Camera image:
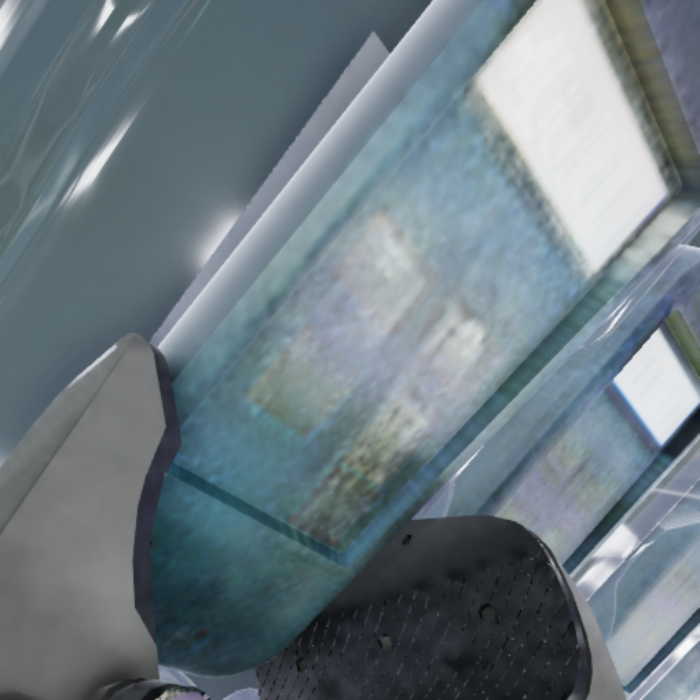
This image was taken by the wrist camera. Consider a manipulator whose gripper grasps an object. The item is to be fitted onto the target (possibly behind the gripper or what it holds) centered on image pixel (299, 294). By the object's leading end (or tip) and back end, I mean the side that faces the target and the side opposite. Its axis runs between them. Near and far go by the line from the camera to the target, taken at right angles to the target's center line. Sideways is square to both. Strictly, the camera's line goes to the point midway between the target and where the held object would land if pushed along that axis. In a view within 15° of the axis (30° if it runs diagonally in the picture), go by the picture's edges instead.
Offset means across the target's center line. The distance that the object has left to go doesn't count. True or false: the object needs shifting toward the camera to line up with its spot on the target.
True
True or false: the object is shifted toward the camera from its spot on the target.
False
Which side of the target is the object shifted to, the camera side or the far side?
The far side, 5.3 mm.
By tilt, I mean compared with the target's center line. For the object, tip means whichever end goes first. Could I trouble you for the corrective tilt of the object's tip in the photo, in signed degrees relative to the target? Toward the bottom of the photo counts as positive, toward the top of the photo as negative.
+4°
